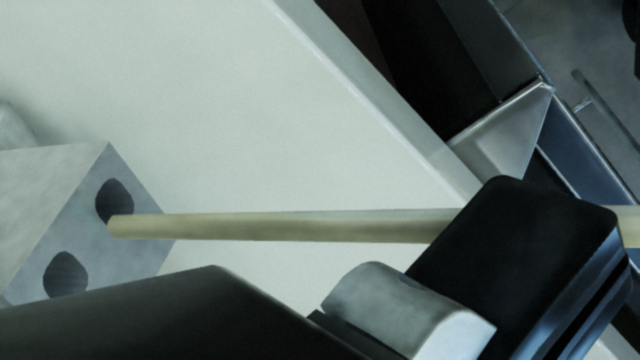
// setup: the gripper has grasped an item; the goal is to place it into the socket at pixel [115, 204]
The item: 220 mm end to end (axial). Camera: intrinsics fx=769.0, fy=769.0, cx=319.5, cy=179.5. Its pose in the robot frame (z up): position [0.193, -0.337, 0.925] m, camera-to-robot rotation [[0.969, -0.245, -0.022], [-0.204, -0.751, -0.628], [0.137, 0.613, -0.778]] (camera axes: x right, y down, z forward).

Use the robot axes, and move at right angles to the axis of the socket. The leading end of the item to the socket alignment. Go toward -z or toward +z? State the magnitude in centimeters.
-z, 0.68 cm
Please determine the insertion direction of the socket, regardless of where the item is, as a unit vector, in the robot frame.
[-0.86, -0.17, -0.48]
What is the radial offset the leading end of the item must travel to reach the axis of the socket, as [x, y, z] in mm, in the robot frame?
[4.0, -0.7, -6.8]
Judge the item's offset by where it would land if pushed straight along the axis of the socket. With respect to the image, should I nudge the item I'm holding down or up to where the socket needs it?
up
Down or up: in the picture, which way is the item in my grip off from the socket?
down
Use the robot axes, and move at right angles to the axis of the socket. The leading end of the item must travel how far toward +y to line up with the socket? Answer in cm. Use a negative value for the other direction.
-0.07
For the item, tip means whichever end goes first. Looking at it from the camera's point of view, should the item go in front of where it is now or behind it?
behind
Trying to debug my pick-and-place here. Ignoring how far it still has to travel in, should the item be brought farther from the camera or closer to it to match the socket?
Farther
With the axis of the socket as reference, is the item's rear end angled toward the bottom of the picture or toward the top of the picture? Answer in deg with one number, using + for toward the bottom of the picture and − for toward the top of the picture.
1
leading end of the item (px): x=115, y=226
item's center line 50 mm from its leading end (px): x=323, y=227
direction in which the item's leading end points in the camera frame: [-0.87, 0.03, 0.49]
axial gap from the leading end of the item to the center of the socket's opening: 0.64 cm
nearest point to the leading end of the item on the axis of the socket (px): x=136, y=203
